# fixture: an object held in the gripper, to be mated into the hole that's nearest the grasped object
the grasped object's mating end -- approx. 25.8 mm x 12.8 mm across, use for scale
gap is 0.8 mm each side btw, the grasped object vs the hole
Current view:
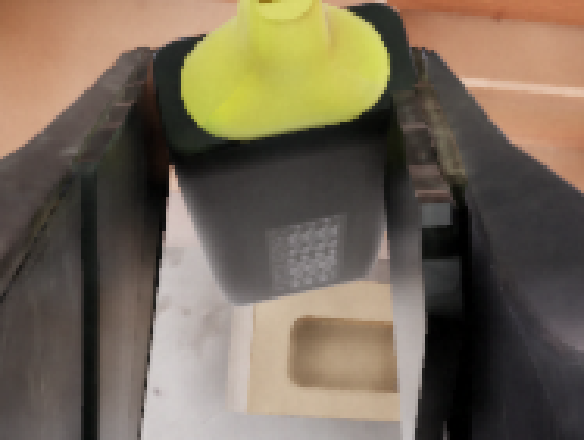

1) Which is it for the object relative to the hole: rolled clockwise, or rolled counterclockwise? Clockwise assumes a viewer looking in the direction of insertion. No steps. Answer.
counterclockwise
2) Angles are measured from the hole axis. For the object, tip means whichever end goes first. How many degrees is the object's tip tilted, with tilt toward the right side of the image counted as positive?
11°
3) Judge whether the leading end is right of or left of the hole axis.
left
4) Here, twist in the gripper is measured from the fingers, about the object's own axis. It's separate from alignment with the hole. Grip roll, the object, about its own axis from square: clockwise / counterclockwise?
counterclockwise
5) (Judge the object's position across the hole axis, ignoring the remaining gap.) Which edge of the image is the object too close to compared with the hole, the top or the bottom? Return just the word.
top
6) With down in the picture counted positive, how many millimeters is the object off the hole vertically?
-13.1 mm
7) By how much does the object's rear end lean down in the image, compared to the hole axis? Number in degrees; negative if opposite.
-10
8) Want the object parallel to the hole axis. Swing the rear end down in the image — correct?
yes
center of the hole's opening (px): (352, 354)
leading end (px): (294, 259)
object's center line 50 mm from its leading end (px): (289, 151)
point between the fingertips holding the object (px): (293, 37)
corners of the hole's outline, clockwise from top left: (291, 314), (416, 324), (413, 394), (286, 386)
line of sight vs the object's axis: 15°
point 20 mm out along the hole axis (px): (375, 352)
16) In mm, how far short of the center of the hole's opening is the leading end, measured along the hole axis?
Can't tell exactly from nearly end-on: probably 53 to 81 mm. A look from the side would help.
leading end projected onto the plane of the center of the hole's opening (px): (238, 288)
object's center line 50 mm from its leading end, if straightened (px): (366, 220)
